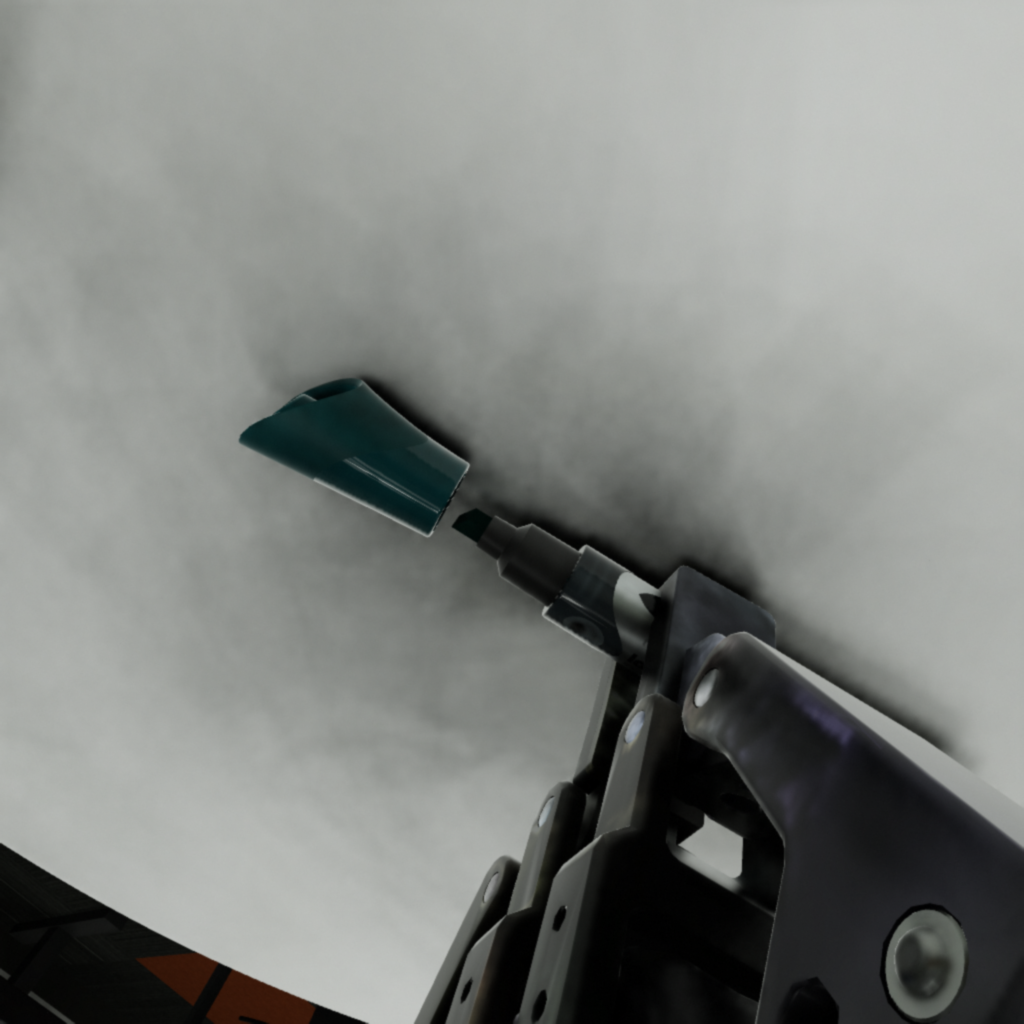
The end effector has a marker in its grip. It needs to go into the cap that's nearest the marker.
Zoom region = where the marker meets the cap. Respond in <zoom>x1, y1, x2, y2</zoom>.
<zoom>390, 360, 640, 610</zoom>
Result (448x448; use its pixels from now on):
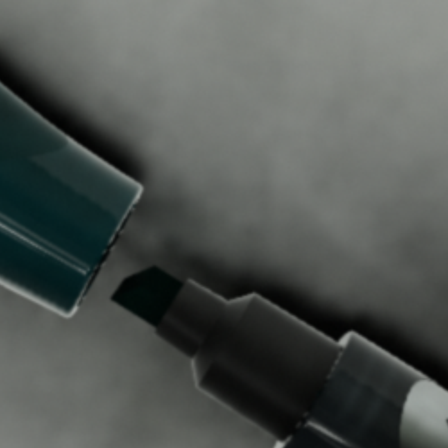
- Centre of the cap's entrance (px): (106, 252)
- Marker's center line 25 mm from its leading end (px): (314, 401)
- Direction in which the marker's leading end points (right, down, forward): [-0.85, -0.53, 0.01]
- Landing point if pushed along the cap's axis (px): (99, 268)
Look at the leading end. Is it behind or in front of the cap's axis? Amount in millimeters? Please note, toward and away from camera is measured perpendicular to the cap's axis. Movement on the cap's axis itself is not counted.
Hard to tell from this view: probably between 1 mm in front and 22 mm behind. I'd look again from closer, or from another side.
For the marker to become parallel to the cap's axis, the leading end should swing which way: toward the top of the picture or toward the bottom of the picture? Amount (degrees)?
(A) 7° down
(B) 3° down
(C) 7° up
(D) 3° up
B
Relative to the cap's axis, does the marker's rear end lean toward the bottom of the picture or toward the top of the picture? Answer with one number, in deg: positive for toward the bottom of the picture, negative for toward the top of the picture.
3
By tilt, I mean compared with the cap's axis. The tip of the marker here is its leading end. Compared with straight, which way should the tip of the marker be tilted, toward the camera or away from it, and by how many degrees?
Toward the camera, 3°
